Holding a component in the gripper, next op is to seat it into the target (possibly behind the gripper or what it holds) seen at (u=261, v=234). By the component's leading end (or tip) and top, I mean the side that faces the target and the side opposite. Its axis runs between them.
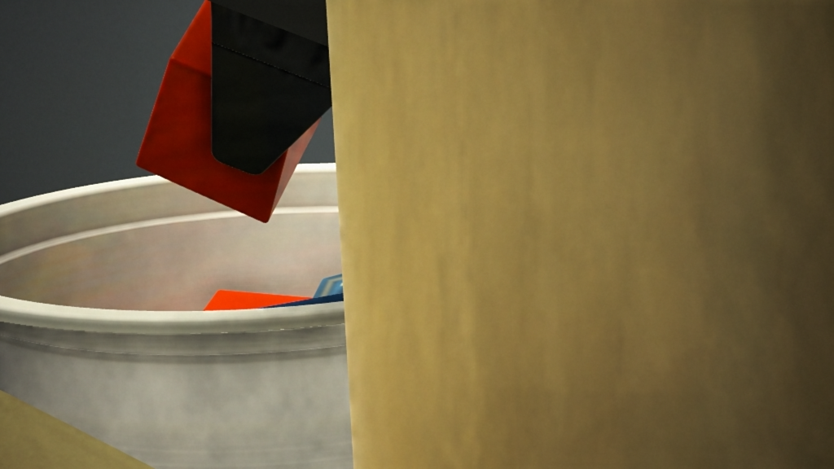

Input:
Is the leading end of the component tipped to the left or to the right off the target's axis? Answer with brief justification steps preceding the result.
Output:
Leading end at x=238, y=126
10 mm back along its center line: x=253, y=89
If it were straight, that would be at x=235, y=80
The difference has a component of 16.8 px to the right
At about 4.69 px/mm, that's 16.8 / 4.69 = 3.6 mm
Its top leans asin(3.6 / 10) = 21° that way, so its leading end points to the left
=> left

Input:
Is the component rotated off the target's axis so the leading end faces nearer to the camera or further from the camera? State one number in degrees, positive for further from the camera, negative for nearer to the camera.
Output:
+27

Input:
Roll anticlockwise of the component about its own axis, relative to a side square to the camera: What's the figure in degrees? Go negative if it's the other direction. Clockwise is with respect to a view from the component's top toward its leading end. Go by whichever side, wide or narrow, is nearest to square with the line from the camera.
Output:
-4

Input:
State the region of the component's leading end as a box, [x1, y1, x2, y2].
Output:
[133, 32, 337, 226]

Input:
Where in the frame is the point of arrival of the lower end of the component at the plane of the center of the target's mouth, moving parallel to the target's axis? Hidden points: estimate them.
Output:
x=245, y=234
